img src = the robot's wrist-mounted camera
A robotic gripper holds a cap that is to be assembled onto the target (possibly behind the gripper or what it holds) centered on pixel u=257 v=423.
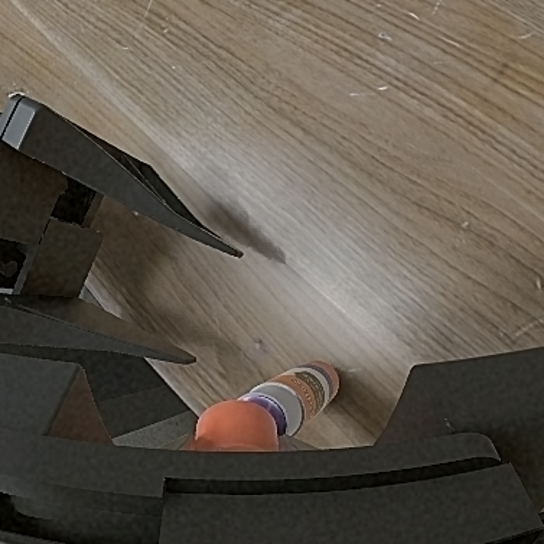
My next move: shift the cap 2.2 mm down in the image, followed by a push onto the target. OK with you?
Not yet. Tilt the cap's tail end 20 degrees left and 22 degrees up in the image, pivoting on its leading end. Then make that move, and push it straight on.
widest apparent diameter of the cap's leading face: 80 px
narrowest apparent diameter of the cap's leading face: 60 px
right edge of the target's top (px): [289, 425]
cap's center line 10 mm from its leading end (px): [236, 448]
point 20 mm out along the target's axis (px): [238, 435]
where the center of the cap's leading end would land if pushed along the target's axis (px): [257, 417]
